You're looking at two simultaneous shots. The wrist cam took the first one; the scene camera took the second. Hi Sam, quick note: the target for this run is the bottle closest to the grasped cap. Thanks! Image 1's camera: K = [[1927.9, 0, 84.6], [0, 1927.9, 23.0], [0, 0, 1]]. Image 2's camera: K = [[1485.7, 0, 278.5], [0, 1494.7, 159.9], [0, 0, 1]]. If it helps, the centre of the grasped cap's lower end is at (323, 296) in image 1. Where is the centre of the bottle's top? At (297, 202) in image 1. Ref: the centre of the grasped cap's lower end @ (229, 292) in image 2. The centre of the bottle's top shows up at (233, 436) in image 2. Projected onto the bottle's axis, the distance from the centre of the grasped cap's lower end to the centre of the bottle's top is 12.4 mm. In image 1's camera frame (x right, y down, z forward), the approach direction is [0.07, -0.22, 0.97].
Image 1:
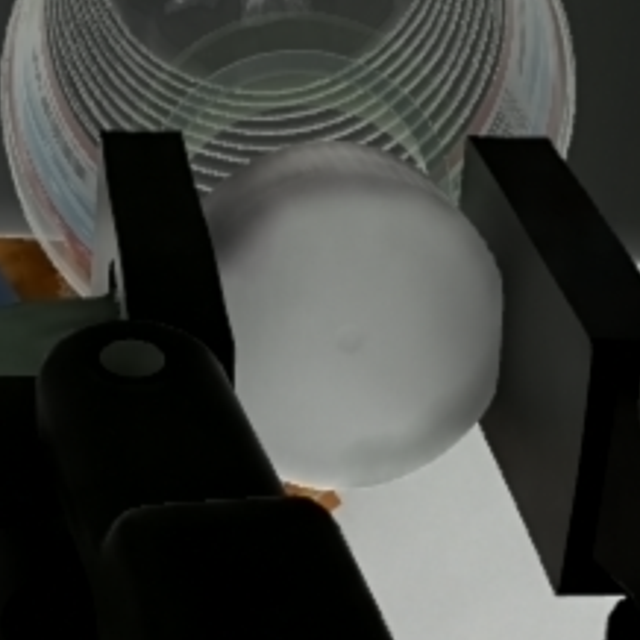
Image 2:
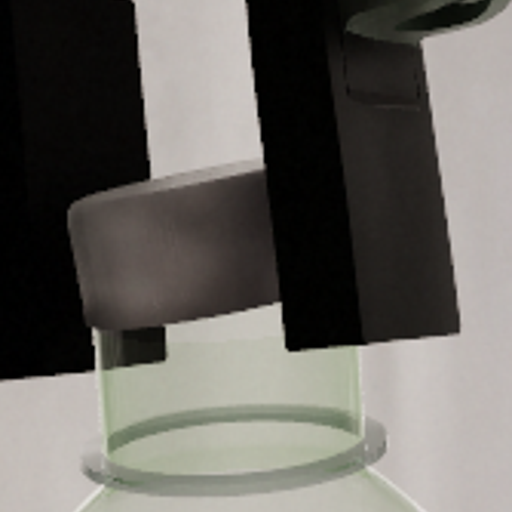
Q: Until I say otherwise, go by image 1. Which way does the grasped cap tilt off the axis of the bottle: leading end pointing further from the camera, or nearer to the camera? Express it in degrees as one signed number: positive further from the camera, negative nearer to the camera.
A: +2
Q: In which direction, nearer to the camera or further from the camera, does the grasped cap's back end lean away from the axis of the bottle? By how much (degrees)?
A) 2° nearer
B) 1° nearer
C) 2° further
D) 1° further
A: A
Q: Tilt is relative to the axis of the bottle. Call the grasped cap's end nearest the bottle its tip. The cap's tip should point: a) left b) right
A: b
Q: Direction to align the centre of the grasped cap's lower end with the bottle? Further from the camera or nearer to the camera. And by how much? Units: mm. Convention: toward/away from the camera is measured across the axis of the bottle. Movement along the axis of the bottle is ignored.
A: nearer, 4.6 mm
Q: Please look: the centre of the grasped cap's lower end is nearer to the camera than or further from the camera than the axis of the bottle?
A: further
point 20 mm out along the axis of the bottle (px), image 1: (305, 277)
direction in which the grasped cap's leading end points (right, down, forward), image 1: [-0.06, -0.17, 0.98]
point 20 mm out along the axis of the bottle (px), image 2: (221, 216)
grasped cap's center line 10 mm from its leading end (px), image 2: (208, 187)
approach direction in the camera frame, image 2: [0.05, 1.00, 0.07]
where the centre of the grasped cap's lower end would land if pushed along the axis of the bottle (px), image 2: (236, 423)
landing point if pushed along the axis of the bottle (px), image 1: (317, 248)
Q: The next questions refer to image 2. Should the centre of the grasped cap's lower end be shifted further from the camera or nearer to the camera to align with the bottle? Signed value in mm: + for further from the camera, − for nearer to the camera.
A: -4.8
